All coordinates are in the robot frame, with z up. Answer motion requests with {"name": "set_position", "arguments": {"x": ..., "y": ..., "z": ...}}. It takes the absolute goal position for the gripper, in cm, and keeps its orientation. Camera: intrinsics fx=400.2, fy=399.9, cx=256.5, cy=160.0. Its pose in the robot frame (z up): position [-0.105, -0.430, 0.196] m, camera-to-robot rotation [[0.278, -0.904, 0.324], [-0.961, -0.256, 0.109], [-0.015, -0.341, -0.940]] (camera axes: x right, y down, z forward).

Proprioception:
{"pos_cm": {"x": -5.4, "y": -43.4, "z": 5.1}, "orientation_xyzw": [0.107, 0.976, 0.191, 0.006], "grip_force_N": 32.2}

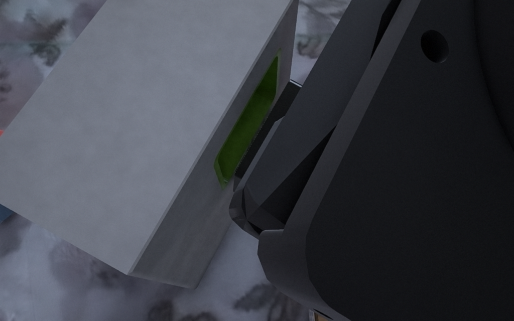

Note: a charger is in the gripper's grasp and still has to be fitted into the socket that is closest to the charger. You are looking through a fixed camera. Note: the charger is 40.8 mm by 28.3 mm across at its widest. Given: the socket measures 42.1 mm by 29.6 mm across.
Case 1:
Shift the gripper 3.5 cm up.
{"name": "set_position", "arguments": {"x": -5.4, "y": -43.4, "z": 8.6}}
